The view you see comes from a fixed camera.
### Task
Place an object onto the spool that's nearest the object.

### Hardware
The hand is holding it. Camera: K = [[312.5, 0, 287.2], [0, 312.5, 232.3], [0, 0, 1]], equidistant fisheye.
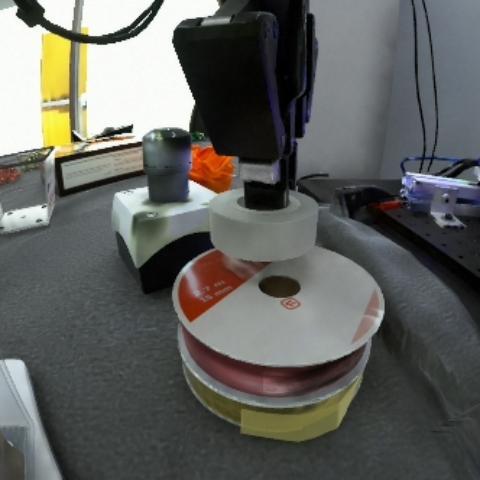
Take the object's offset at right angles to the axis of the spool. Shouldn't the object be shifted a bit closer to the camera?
Yes

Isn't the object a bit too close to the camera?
No

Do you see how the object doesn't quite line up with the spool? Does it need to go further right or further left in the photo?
It needs to go further right.

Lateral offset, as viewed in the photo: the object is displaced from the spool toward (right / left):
Left

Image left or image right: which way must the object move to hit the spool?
Image right

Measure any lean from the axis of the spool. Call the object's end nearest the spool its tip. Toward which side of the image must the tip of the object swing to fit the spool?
Left
